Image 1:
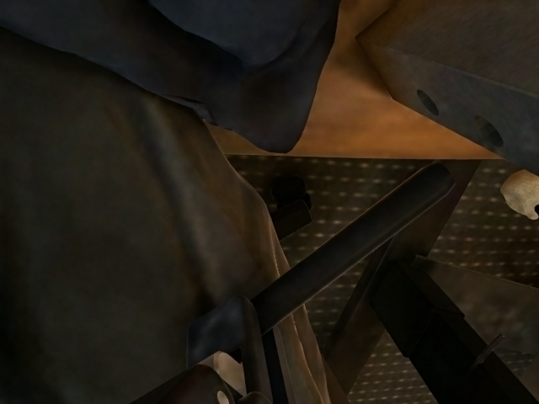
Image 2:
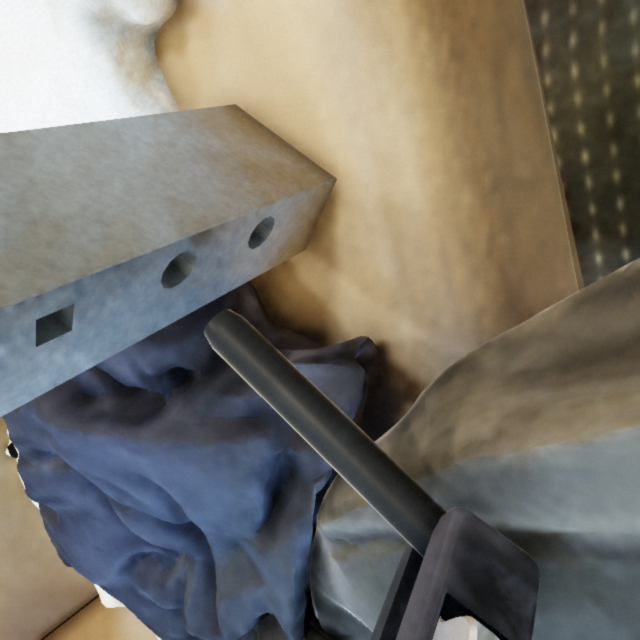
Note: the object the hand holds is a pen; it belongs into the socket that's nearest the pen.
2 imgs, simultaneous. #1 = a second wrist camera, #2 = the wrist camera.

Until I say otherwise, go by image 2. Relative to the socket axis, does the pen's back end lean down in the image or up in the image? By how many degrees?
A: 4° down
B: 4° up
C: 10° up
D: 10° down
A
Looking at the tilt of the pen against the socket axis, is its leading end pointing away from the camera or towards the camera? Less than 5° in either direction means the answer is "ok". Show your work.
If it were straight, the pen would be seen about 69° from end-on
It's seen about 69° from end-on
Its back end leans 69 - 69 = 0°
Answer: ok
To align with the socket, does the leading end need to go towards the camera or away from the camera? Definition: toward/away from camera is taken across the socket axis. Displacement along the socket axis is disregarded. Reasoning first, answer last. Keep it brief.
Image 2: leading end at (217,322), socket at (179,269)
Image 1: leading end at (444,173), socket at (488,131)
Let g be the gap along the axis, d the offset away from image 2's camera, and s the offset downward in image 2
s ≈ 4.1 mm
In image 2 it looks 15.6 mm out along the axis: 0.89 g + 0.47 d - 0.01 s = 15.6
In image 1 it looks 2.0 mm across the axis (down is positive): -1.0 d - 0.08 s = 2.0
Solving: g = 18.8 mm, d = -2.3 mm
Answer: Away
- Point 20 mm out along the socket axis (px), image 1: (435,172)
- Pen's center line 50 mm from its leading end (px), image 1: (313,273)
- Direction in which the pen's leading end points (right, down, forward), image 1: [0.79, -0.61, -0.04]
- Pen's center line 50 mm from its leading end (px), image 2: (361,463)
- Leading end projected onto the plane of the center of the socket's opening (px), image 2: (165,278)
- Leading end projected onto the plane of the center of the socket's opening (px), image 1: (496,133)
